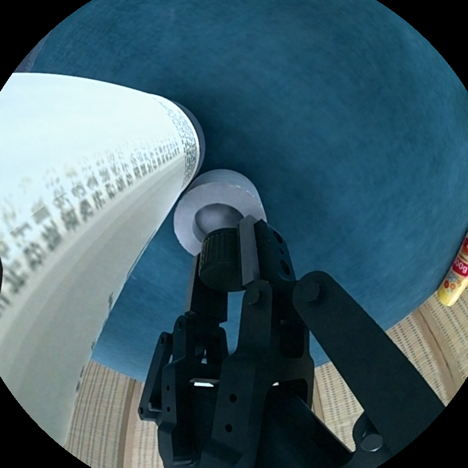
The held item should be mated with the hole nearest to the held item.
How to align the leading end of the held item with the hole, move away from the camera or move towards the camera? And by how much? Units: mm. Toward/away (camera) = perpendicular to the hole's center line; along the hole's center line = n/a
4.2 mm towards

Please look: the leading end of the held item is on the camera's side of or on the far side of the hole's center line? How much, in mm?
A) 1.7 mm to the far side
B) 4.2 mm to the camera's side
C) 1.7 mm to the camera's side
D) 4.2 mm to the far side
D
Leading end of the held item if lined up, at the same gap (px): (218, 240)
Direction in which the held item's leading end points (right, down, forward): [-0.02, -0.70, 0.71]
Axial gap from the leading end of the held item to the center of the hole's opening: 12.6 mm
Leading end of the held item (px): (230, 247)
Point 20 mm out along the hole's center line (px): (217, 249)
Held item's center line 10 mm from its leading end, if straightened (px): (229, 259)
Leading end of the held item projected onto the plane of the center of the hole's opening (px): (230, 235)
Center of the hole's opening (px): (219, 228)

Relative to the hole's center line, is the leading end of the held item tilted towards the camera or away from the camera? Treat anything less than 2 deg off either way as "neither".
Towards

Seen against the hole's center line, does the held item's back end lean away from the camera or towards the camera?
Away
